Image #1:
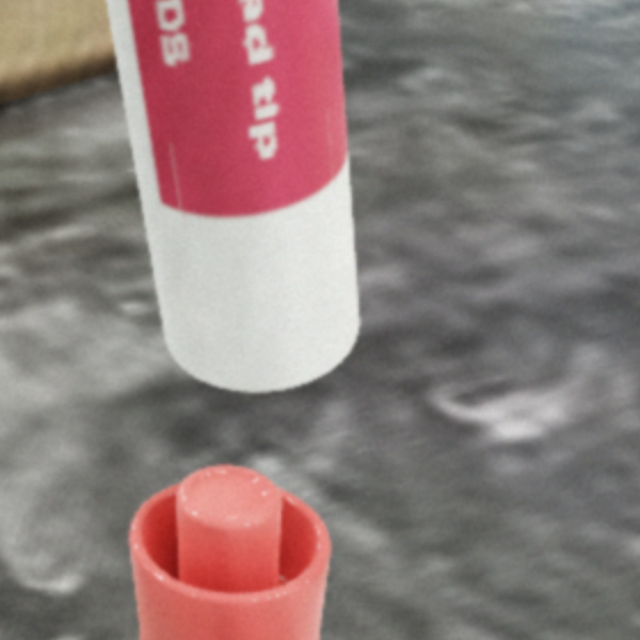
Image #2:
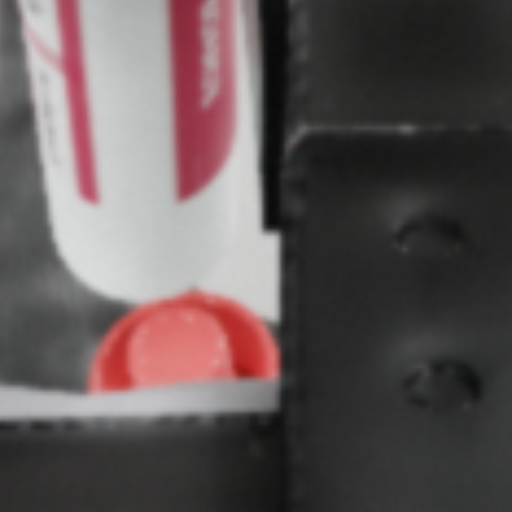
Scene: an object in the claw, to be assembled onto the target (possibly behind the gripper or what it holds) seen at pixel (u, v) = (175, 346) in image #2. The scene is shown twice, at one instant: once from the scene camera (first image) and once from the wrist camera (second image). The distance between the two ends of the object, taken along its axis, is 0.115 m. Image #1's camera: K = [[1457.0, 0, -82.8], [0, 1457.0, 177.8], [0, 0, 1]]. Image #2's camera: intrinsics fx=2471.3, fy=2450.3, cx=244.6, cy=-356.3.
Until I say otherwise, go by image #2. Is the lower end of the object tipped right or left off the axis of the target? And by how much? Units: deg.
5° left
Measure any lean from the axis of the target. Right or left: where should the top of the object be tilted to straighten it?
left
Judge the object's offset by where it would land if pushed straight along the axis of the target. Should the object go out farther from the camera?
No
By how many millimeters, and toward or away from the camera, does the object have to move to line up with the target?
3.0 mm toward the camera.
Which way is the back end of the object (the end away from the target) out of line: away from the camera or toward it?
Toward it
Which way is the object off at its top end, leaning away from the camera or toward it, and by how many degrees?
Toward the camera, 11°
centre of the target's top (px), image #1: (228, 493)
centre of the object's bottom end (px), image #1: (261, 330)
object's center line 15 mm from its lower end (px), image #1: (244, 195)
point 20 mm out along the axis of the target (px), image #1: (229, 306)
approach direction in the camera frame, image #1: [0.08, 0.91, 0.41]
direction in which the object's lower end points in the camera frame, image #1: [0.22, 0.81, 0.54]
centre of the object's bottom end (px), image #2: (144, 218)
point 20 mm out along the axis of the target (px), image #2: (140, 227)
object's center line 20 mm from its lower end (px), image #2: (137, 116)
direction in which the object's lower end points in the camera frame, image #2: [0.00, 0.63, 0.78]
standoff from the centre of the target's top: 16.9 mm
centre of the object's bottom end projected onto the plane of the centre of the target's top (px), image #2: (173, 319)
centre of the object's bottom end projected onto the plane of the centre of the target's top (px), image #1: (258, 486)
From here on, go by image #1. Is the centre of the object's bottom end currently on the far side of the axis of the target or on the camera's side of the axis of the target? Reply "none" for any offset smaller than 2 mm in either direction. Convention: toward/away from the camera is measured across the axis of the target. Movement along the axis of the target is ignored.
none
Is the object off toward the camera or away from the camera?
away from the camera
